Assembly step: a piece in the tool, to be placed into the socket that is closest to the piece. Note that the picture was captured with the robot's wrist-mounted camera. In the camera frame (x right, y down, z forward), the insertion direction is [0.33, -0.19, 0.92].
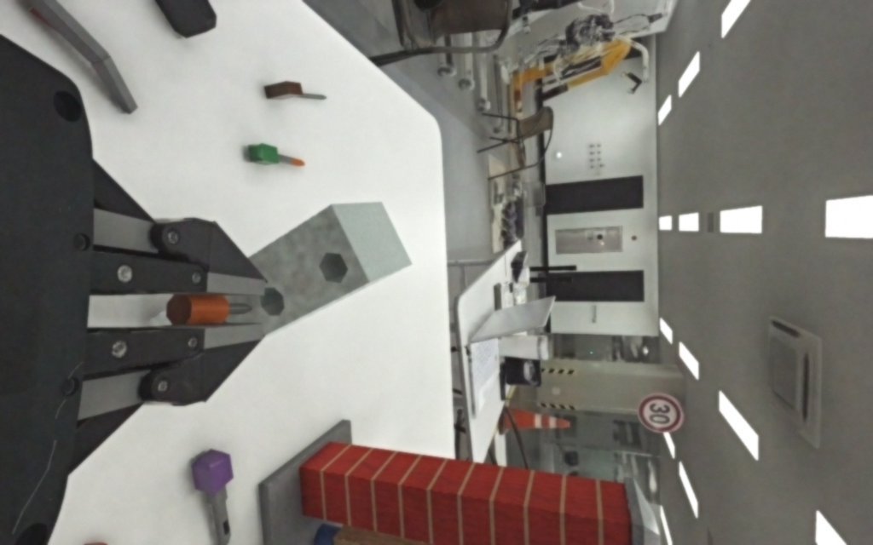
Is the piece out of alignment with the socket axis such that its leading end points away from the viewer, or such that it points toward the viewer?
away
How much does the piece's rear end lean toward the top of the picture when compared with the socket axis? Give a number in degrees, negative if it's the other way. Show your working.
Leading end at (251, 308)
30 mm back along its center line: (194, 309)
If it were straight, that would be at (191, 329)
The difference has a component of 17.7 px toward the top of the picture
At about 2.6 px/mm, that's 17.7 / 2.6 = 6.8 mm
Its rear end leans asin(6.8 / 30) = 13° that way, so its leading end points toward the bottom of the picture
Answer: 13
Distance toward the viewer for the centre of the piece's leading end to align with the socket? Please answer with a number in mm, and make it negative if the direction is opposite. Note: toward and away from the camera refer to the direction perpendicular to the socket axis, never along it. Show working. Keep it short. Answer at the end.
Leading end at (251, 308), socket at (272, 301)
Gap along the axis ≈ 3.8 mm
Pushed straight in, it lands at (257, 306)
Its miss has a component of 15.5 px away from the viewer
Scale that way ≈ 1.65 px/mm
Offset = 15.5 / 1.65 = 9.4 mm
Answer: 9.4
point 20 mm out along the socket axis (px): (237, 314)
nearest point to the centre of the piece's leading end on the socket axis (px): (266, 303)
